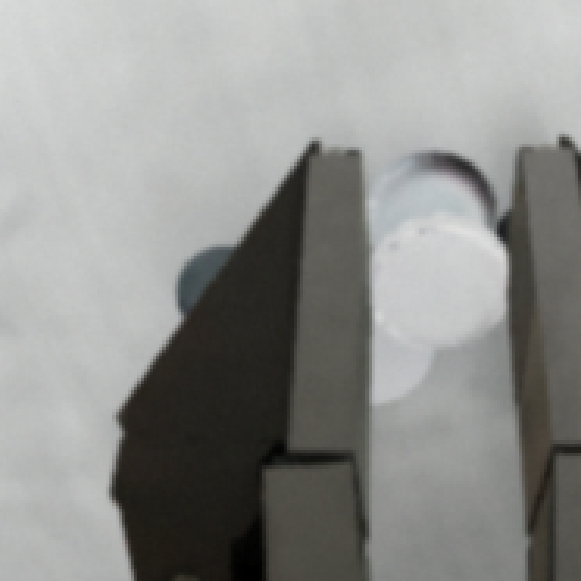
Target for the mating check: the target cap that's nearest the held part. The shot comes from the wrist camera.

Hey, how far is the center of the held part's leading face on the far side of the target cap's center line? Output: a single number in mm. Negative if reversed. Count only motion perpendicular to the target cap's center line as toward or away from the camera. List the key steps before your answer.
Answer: Leading end at (439,279), target cap at (431,219)
Gap along the axis ≈ 14.6 mm
Pushed straight on, it lands at (432,232)
Its miss has a component of 12.6 px further from the camera
Scale that way ≈ 6.21 px/mm
Offset = 12.6 / 6.21 = 2.0 mm
Final answer: 2.0

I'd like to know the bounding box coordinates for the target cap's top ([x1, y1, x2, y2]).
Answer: [364, 157, 498, 277]

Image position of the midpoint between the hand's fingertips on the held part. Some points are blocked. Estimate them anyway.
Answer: (440,229)

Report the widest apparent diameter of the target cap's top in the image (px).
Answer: 134

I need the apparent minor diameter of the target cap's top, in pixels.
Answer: 120

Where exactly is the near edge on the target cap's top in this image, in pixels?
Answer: (422,157)

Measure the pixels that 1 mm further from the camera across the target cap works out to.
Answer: 6.2

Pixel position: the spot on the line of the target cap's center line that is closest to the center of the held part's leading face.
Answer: (438,266)
